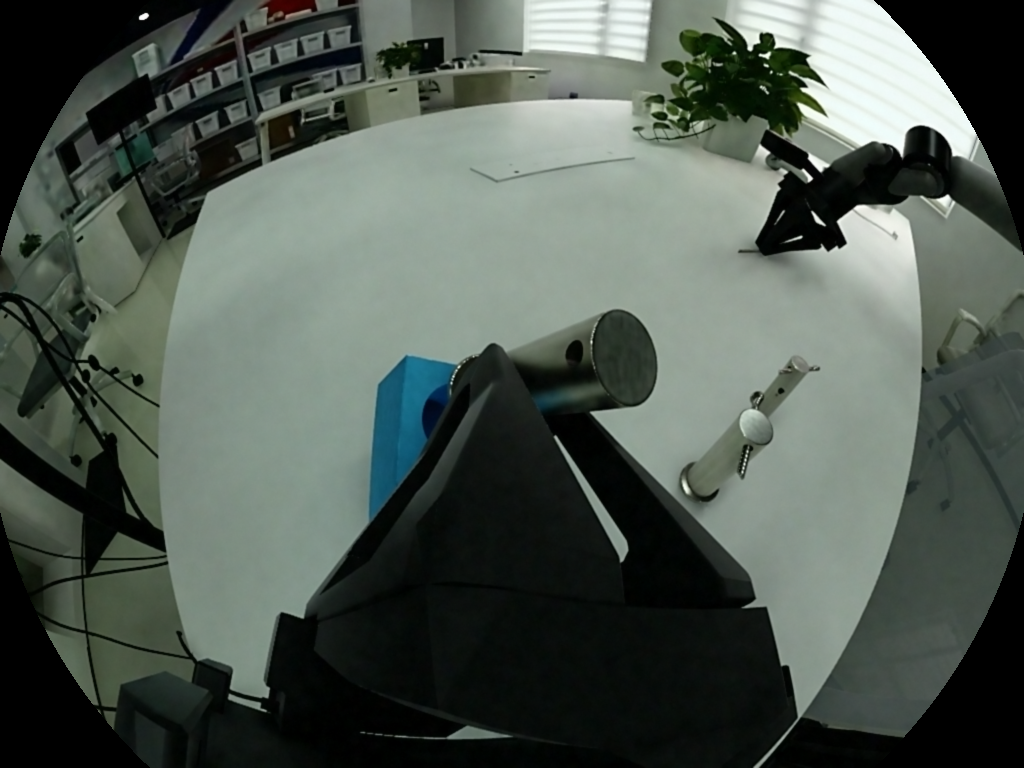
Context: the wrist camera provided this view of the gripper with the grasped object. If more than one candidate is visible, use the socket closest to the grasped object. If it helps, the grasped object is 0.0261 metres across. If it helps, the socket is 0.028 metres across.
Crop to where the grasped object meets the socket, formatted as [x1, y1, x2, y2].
[310, 170, 660, 520]
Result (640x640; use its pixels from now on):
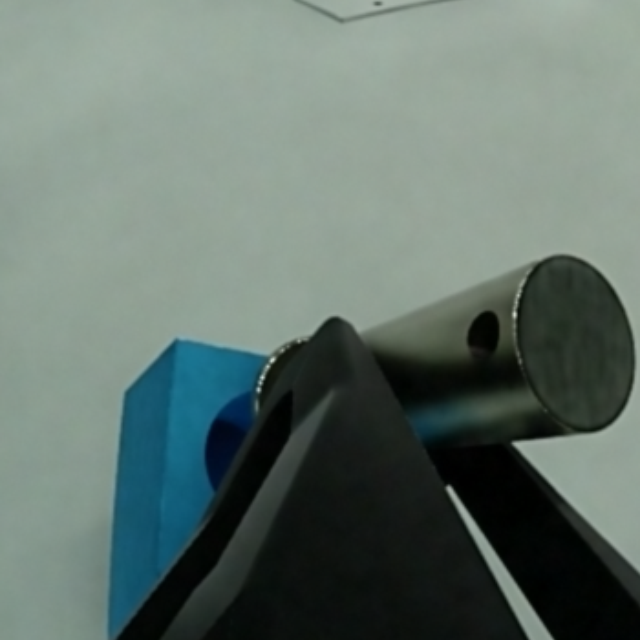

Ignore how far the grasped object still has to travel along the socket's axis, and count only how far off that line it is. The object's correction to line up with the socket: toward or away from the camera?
Toward

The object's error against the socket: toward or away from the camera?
Away

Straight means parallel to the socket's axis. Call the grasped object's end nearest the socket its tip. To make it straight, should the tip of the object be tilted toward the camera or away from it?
The tip should be tilted 4° toward the camera.

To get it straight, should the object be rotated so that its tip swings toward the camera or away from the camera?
Toward the camera

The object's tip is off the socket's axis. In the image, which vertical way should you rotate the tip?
Down

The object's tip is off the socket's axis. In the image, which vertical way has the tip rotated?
Up

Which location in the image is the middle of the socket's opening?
(271, 457)

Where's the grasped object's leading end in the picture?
(315, 407)

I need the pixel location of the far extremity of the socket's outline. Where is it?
(328, 436)

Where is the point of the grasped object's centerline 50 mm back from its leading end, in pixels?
(494, 363)

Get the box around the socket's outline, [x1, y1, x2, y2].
[204, 389, 333, 528]

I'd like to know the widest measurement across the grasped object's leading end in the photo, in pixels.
140 px

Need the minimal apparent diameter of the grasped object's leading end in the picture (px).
125 px

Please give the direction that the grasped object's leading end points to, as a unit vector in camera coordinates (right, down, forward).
[-0.50, 0.13, 0.85]

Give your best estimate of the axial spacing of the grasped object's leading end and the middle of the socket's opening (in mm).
13.7 mm

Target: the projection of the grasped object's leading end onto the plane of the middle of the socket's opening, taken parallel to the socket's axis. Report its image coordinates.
(284, 420)

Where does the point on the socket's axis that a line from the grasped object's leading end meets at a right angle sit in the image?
(302, 448)
